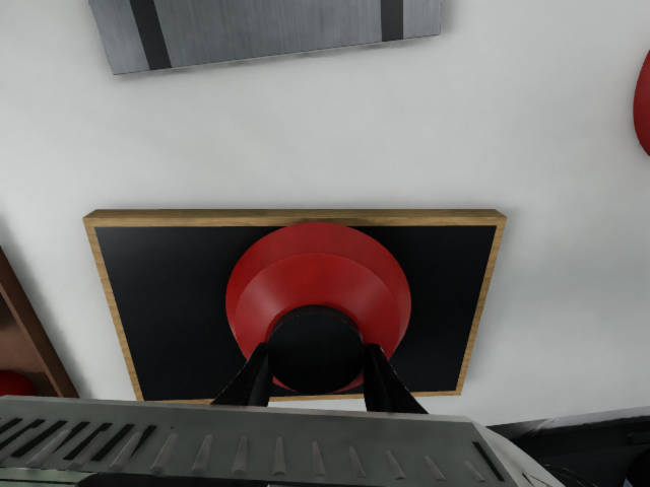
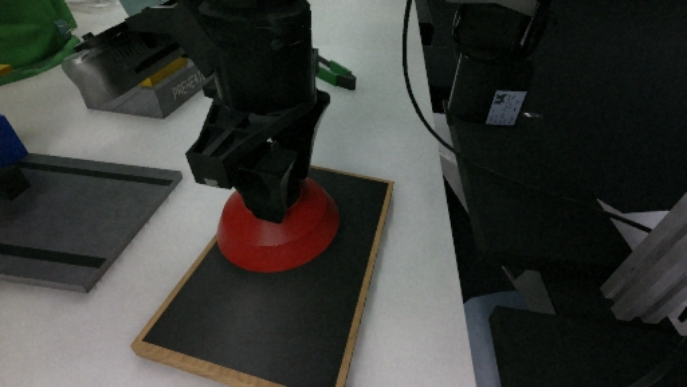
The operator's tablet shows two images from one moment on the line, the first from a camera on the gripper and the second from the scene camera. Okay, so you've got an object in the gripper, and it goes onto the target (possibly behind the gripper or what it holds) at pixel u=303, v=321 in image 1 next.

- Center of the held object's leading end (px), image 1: x=318, y=310
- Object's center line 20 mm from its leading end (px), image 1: x=316, y=330
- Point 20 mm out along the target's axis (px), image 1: x=303, y=343
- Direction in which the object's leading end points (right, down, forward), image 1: [0.01, -0.35, 0.94]
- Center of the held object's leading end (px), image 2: x=278, y=220
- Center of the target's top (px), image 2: x=295, y=242
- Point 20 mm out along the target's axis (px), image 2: x=294, y=226
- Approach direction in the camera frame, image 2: [-0.05, 0.77, 0.64]
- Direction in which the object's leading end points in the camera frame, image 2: [0.04, 0.73, 0.68]
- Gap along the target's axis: 1.3 cm
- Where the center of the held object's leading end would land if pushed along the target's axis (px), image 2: x=279, y=231
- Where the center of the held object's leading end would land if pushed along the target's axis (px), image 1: x=317, y=297

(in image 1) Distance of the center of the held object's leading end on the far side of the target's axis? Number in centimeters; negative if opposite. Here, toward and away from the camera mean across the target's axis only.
-1.8

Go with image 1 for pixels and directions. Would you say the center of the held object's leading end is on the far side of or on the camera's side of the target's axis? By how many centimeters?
1.8 cm to the camera's side

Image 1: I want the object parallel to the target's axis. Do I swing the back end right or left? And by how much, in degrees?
4° right

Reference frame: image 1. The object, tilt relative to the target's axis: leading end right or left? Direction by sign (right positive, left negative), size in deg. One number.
+4

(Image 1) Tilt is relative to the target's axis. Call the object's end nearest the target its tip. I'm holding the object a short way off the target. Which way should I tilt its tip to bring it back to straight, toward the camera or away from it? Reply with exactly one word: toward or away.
toward

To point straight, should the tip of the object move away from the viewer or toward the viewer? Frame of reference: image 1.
toward
